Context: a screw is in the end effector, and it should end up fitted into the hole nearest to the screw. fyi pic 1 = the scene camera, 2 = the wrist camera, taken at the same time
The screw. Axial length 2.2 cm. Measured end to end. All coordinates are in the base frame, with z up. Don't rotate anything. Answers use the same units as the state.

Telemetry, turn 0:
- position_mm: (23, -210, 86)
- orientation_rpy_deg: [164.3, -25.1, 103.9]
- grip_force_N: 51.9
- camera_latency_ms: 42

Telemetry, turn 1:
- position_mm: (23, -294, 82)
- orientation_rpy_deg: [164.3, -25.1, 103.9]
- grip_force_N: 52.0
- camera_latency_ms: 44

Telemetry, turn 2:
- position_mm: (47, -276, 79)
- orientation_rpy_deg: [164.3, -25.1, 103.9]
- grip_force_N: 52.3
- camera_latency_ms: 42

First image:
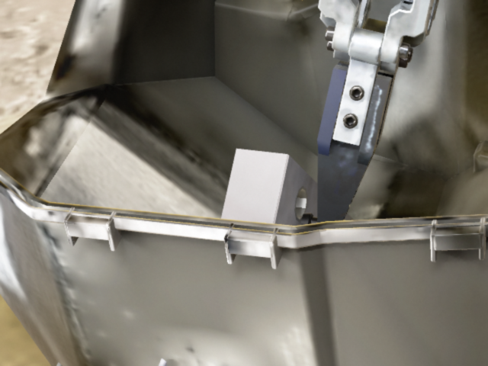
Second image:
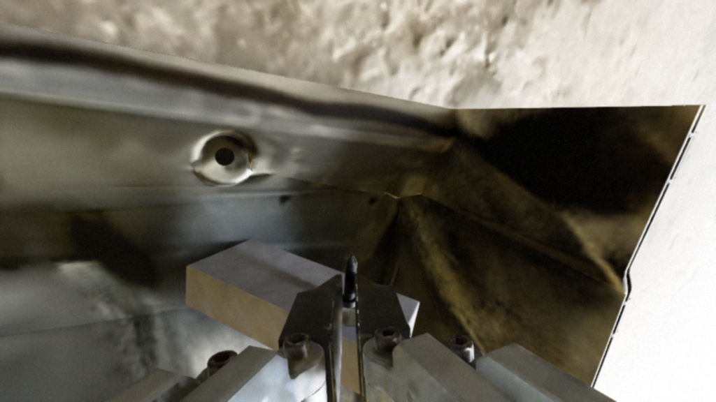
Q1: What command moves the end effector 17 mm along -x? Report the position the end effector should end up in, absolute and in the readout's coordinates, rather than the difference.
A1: (30, -276, 79)

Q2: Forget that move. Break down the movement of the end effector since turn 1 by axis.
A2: (24, 18, -3)
